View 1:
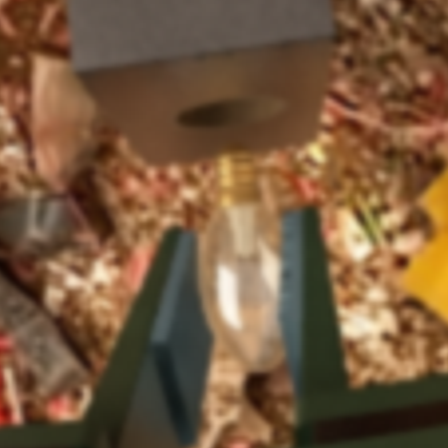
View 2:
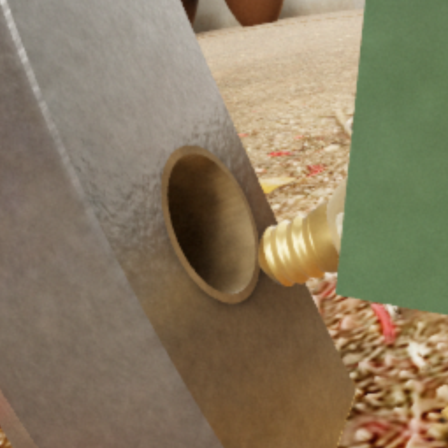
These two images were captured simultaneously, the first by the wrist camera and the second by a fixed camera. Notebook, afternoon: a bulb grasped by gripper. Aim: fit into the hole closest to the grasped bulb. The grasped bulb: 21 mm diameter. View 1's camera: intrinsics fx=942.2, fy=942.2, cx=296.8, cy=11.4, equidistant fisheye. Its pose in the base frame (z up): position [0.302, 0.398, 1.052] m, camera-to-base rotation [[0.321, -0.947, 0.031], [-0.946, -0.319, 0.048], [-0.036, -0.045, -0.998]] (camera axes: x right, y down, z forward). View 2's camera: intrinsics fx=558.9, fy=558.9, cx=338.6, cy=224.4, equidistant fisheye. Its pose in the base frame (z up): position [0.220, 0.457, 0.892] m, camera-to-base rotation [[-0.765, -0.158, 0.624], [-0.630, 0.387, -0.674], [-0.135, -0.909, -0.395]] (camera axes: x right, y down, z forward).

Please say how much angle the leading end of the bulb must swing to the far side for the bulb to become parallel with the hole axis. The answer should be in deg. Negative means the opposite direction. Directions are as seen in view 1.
-1
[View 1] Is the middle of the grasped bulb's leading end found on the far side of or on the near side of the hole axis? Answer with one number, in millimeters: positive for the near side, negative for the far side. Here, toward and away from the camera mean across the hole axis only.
-8.0
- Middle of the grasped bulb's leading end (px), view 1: (232, 144)
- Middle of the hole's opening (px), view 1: (228, 113)
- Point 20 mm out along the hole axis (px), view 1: (242, 210)
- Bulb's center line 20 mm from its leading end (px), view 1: (243, 238)
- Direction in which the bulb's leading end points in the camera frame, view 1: [-0.13, -0.93, 0.35]
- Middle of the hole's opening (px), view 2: (215, 222)
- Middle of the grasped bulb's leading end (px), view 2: (264, 261)
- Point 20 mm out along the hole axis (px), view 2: (336, 176)
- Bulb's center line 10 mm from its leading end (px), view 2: (323, 241)
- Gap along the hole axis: 4.8 mm
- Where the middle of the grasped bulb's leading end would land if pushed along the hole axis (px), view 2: (237, 270)
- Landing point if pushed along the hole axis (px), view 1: (229, 122)
